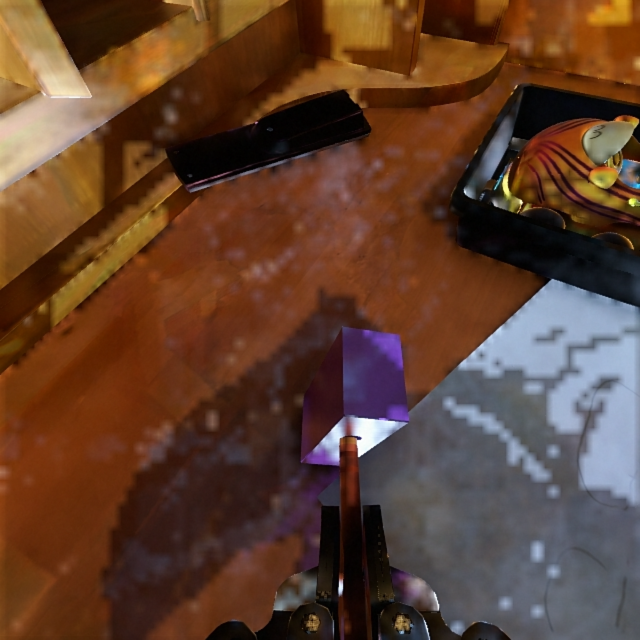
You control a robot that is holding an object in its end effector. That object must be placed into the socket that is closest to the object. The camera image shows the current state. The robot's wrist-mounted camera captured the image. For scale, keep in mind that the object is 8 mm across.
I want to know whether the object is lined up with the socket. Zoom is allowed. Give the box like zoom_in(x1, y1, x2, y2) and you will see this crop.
zoom_in(310, 400, 420, 510)
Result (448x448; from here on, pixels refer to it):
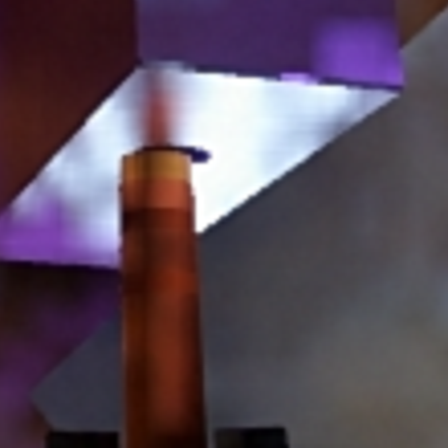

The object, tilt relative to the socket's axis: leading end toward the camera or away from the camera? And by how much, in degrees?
Toward, 1°

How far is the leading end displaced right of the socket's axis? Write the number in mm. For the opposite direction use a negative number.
-2
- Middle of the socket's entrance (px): (170, 156)
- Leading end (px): (155, 157)
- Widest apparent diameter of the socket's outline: 84 px
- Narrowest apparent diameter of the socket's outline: 23 px
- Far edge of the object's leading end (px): (155, 166)
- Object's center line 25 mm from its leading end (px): (165, 418)
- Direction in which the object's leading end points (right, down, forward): [0.00, -0.85, 0.53]
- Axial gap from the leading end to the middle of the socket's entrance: 0 mm
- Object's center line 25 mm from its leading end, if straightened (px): (160, 418)
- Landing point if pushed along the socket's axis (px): (155, 154)
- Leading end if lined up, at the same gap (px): (170, 159)
